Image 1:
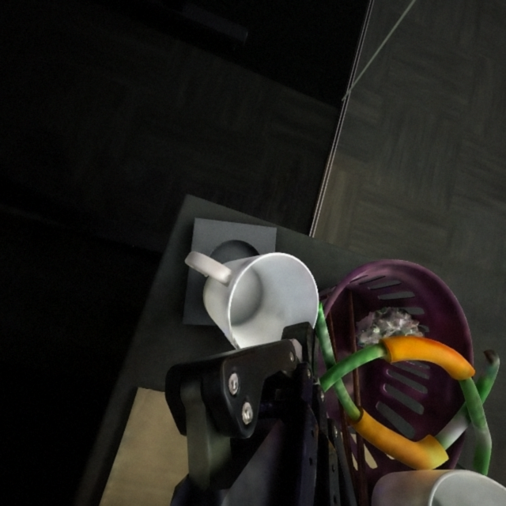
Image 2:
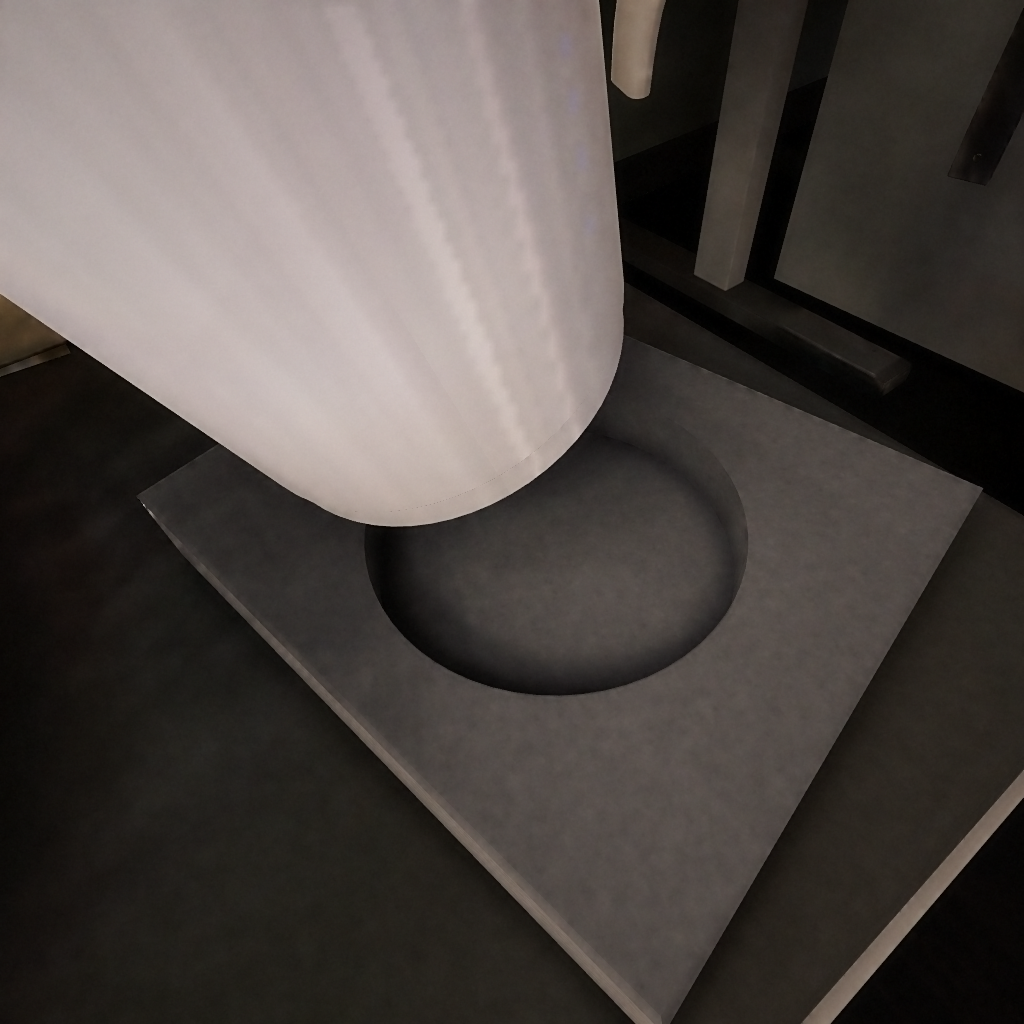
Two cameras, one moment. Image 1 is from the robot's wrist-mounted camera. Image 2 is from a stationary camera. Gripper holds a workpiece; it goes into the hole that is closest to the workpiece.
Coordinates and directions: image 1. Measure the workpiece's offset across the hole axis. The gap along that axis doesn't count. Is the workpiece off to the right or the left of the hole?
It's off to the left.

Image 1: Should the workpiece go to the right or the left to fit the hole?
It should go to the right.

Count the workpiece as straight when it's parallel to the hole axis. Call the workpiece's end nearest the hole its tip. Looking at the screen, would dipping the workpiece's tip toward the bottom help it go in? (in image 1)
Yes

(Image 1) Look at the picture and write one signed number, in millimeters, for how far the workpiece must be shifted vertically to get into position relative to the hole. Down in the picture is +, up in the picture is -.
-25.2 mm

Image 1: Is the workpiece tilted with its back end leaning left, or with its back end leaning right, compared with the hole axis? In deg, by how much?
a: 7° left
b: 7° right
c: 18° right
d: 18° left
c
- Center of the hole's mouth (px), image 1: [234, 268]
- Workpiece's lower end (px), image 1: [233, 292]
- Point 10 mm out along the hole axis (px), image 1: [235, 268]
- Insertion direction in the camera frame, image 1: [-0.16, 0.10, 0.98]
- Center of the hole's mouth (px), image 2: [550, 512]
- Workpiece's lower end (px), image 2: [433, 352]
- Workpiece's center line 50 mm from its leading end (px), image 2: [238, 32]
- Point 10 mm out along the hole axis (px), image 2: [549, 473]
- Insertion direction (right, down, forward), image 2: [0.07, 0.64, 0.77]
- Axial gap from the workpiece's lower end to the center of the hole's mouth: 22.5 mm
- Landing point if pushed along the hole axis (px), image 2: [452, 447]
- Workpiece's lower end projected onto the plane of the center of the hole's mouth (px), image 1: [232, 290]

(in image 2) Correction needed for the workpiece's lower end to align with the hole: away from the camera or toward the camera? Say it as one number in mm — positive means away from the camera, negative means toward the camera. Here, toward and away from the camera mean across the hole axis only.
-19.2

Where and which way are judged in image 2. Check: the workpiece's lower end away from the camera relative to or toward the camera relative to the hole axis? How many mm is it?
Away, 19.2 mm
